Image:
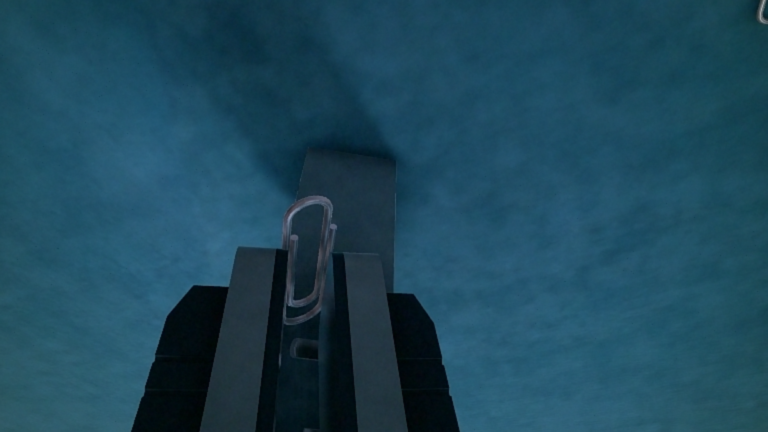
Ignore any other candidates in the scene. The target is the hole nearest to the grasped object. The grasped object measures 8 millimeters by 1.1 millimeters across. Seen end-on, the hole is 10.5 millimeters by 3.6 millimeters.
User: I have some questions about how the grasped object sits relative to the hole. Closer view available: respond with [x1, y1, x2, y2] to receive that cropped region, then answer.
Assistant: [170, 180, 380, 390]
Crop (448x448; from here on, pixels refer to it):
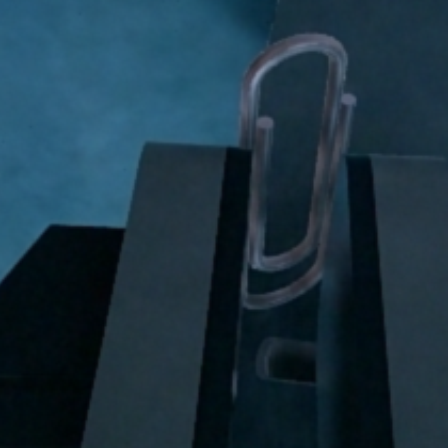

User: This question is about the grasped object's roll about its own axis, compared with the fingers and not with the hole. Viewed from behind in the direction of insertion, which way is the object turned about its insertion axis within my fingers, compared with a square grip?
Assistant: Anticlockwise

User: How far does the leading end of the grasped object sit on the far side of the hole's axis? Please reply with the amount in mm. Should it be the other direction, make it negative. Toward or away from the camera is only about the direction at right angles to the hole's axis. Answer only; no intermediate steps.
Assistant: -0.3

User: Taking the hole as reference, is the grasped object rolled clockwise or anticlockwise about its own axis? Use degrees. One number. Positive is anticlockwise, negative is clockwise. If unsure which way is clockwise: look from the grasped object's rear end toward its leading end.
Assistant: 32

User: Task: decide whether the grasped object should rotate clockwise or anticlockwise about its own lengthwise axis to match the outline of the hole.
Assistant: clockwise

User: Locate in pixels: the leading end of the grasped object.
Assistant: x=279, y=301

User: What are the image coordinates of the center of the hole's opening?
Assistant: x=326, y=365

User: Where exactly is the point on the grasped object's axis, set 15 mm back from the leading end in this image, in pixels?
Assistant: x=291, y=178

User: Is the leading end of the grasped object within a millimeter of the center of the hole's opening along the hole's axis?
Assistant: no

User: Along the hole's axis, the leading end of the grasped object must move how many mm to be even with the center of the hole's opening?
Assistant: 9.6 mm

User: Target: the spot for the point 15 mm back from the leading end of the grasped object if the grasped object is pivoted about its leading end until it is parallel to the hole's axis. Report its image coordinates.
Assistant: x=291, y=180

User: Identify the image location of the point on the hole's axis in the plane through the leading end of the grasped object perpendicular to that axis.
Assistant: x=337, y=303

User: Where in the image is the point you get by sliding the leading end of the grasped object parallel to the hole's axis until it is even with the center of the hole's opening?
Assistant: x=273, y=362
